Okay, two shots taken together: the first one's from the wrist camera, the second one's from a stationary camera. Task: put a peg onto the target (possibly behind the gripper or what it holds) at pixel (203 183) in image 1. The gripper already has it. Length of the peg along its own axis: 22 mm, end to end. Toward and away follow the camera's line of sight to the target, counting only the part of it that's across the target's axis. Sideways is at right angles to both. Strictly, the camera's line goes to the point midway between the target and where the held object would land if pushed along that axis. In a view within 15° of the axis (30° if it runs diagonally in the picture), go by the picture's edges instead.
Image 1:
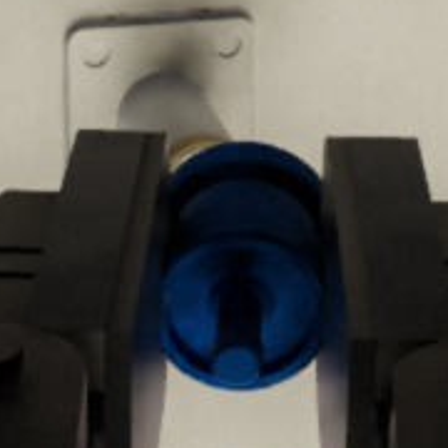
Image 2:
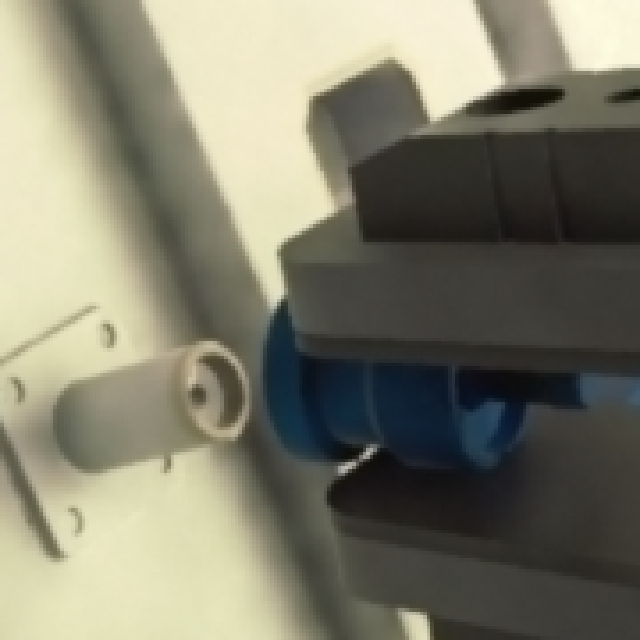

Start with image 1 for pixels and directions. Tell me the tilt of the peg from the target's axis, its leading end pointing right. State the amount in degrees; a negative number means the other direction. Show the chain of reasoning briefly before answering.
Leading end at [246, 216]
20 mm back along its center line: [239, 350]
If it were straight, that would be at [315, 337]
The difference has a component of 72.6 px left
At about 14.21 px/mm, that's 72.6 / 14.21 = 5.1 mm
Its back end leans asin(5.1 / 20) = 15° that way, so its leading end points right
Answer: 15
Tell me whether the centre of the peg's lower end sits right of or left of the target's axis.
Right
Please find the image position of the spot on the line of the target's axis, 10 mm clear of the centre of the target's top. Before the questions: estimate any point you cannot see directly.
[231, 235]
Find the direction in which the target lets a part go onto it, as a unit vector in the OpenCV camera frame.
[-0.21, -0.37, 0.91]
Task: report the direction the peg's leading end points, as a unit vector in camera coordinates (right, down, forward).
[0.06, -0.42, 0.91]
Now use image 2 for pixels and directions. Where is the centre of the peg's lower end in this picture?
[309, 367]
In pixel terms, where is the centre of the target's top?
[217, 391]
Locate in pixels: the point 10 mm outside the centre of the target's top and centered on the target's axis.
[312, 368]
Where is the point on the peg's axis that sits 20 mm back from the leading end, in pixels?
[561, 380]
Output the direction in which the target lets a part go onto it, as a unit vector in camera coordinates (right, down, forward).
[-0.69, 0.17, 0.70]
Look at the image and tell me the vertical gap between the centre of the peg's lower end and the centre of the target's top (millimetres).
11.8 mm
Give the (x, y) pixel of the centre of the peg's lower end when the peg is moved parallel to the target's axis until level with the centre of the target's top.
[196, 395]
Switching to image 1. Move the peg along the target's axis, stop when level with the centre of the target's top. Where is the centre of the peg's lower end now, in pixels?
[212, 157]
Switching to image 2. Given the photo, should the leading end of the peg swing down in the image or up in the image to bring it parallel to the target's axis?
Down
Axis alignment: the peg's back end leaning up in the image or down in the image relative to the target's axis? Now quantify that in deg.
Down, 14°
